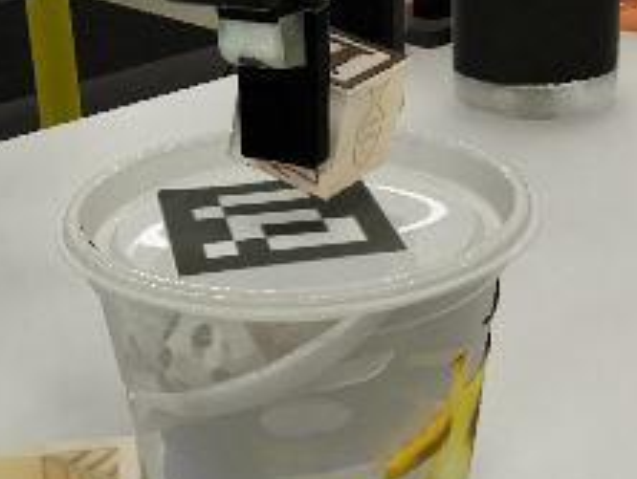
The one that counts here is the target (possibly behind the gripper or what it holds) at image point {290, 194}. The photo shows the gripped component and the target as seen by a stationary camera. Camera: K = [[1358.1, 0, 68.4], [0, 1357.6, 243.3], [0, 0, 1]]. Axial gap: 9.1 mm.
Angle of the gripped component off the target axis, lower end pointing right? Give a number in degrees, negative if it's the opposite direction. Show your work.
Lower end at x=307, y=160
10 mm back along its center line: x=314, y=124
If it were straight, that would be at x=305, y=122
The difference has a component of 8.4 px right
At about 4.11 px/mm, that's 8.4 / 4.11 = 2.0 mm
Its tail end leans asin(2.0 / 10) = 12° that way, so its lower end points left
Answer: -12

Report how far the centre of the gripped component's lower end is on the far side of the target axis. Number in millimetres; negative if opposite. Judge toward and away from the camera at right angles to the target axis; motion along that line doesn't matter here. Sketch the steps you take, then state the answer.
Lower end at x=307, y=160, target at x=290, y=194
Gap along the axis ≈ 9.1 mm
Pushed straight in, it lands at x=309, y=193
Its miss has a component of 0.3 px towards the camera
Scale that way ≈ 1.46 px/mm
Offset = 0.3 / 1.46 = 0.2 mm
Answer: -0.2

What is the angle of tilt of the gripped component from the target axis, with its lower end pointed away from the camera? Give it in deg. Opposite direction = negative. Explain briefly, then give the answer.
Lower end at x=307, y=160
10 mm back along its center line: x=314, y=124
If it were straight, that would be at x=305, y=122
The difference has a component of 1.7 px towards the camera
At about 1.31 px/mm, that's 1.7 / 1.31 = 1.3 mm
Its tail end leans asin(1.3 / 10) = 7° that way, so its lower end points away from the camera
Answer: 7

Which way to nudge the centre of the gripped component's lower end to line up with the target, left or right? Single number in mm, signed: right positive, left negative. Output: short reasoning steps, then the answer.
Lower end at x=307, y=160, target at x=290, y=194
Gap along the axis ≈ 9.1 mm
Pushed straight in, it lands at x=309, y=193
Its miss has a component of 18.3 px right
Scale that way ≈ 3.99 px/mm
Offset = 18.3 / 3.99 = 4.6 mm
Answer: -4.6

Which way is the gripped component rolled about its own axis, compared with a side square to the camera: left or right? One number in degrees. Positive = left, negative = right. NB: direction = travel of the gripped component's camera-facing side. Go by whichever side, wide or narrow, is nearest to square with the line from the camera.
28

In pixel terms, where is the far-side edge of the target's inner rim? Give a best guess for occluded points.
x=288, y=125

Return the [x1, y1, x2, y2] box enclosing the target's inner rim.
[78, 124, 514, 286]
